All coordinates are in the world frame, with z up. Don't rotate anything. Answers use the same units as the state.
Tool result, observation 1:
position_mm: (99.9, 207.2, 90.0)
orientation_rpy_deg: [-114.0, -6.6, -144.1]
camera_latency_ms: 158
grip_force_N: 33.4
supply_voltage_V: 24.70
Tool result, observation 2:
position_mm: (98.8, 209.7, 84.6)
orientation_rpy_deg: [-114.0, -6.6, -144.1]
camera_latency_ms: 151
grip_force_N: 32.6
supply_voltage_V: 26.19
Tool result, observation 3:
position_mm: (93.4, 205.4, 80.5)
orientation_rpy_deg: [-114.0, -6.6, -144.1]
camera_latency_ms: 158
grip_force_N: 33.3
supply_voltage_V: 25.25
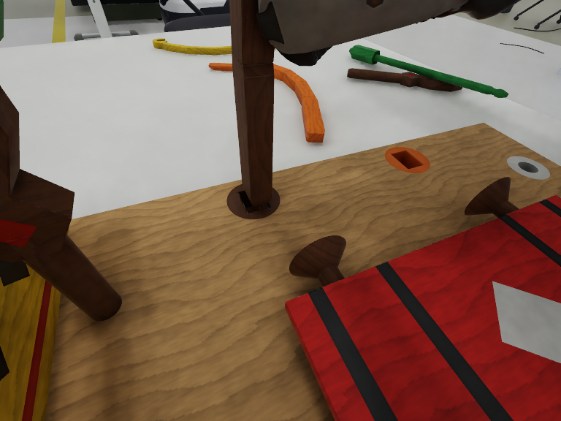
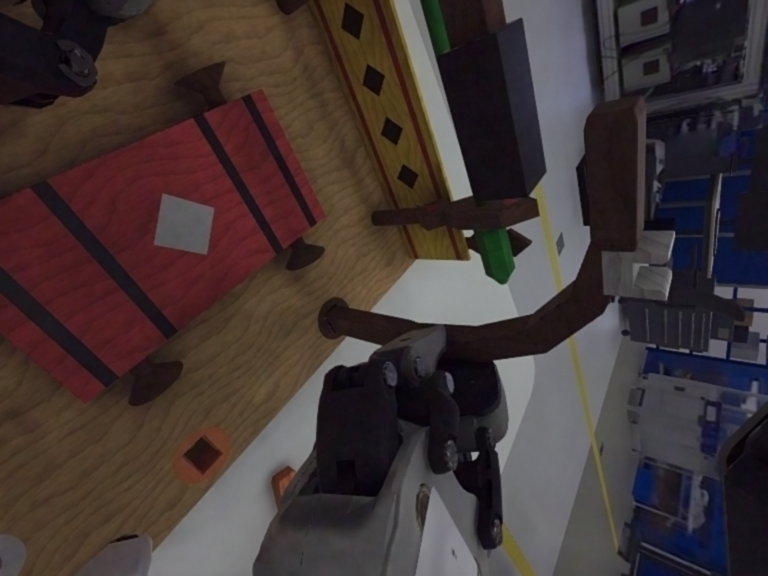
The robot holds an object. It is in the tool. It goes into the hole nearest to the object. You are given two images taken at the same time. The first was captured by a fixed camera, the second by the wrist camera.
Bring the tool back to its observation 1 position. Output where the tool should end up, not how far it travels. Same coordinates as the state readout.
(99.9, 207.2, 90.0)

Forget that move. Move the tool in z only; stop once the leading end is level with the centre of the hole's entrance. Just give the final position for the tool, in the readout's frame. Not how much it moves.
(93.4, 205.4, 78.2)

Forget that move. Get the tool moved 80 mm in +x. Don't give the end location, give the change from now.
(80.0, 0.0, 0.0)
